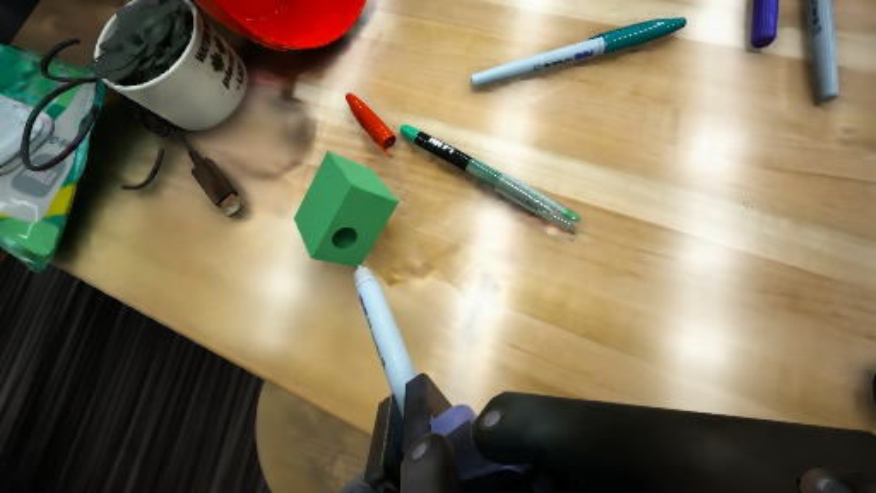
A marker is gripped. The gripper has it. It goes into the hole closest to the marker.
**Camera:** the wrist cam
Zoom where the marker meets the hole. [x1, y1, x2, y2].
[280, 180, 460, 360]
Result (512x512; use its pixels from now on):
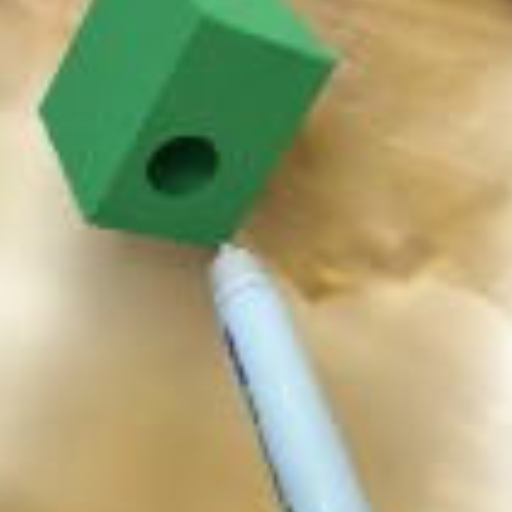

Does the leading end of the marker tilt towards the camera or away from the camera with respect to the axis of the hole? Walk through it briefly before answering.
If it were straight, the marker would be seen about 44° from end-on
It's seen about 41° from end-on
Its back end leans 44 - 41 = 3° towards the camera, so its leading end points away from the camera
=> Away

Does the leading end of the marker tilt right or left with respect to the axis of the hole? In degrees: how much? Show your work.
Leading end at x=224, y=243
50 mm back along its center line: x=308, y=465
If it were straight, that would be at x=345, y=461
The difference has a component of 33.9 px left
At about 7.41 px/mm, that's 33.9 / 7.41 = 4.6 mm
Its back end leans asin(4.6 / 50) = 5° that way, so its leading end points right
=> Right, 5°
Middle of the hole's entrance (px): x=183, y=166
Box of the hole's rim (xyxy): [146, 135, 218, 196]
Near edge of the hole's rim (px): x=168, y=141
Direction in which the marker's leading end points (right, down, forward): [-0.39, -0.57, 0.72]
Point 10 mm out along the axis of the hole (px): x=200, y=198
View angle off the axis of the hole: 40°
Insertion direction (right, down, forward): [-0.49, -0.58, 0.66]
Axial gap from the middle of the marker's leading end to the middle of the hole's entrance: 21.0 mm
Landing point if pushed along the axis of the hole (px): x=185, y=175
